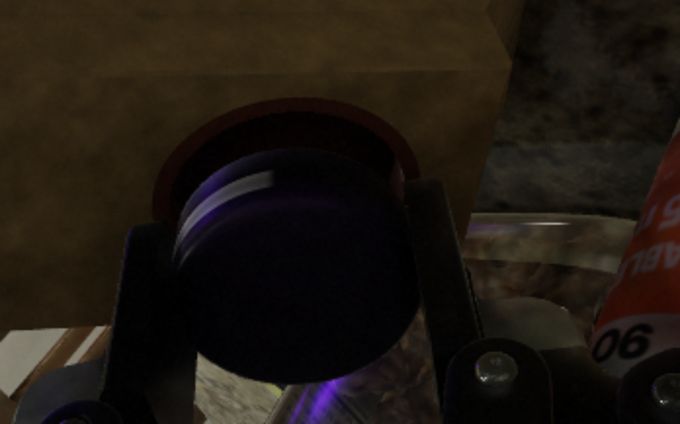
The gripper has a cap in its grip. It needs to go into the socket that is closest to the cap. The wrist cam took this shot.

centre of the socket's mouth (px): [288, 203]
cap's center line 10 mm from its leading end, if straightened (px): [300, 288]
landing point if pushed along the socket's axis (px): [287, 204]
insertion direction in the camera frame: [-0.12, -0.66, 0.74]

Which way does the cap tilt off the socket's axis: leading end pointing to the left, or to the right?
right

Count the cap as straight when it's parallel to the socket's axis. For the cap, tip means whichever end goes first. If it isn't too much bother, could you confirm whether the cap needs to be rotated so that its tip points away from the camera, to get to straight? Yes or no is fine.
No

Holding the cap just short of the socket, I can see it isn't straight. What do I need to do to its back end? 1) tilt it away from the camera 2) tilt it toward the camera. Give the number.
1
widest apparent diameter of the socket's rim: 236 px
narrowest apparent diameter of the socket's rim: 166 px

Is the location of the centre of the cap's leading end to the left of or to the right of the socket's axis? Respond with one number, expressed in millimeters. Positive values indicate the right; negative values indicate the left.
-0.1
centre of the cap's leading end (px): [293, 243]
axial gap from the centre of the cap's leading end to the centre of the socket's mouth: 9.4 mm
